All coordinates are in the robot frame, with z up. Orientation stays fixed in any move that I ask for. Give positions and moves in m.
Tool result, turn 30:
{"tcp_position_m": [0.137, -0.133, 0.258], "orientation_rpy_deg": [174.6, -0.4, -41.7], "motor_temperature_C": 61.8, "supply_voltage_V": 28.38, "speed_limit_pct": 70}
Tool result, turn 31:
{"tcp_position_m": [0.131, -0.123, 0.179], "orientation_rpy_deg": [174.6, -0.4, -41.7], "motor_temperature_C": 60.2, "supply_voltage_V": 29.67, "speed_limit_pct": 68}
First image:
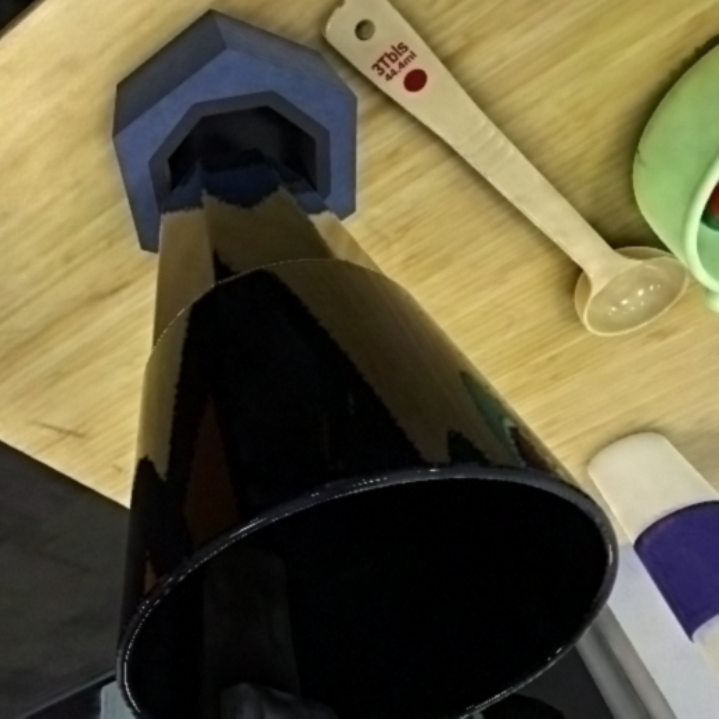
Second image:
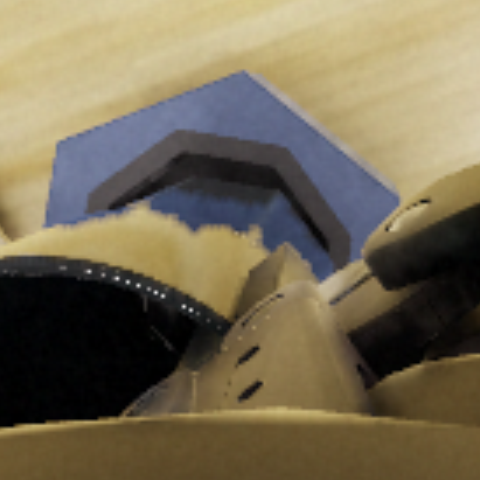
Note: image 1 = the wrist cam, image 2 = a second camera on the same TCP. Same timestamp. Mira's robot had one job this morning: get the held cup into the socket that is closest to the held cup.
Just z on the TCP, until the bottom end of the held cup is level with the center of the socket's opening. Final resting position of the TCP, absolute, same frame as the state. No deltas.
[0.131, -0.123, 0.156]

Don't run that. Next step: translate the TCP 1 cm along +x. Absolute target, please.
[0.141, -0.123, 0.179]

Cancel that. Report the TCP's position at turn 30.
[0.137, -0.133, 0.258]

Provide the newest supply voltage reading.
29.67 V
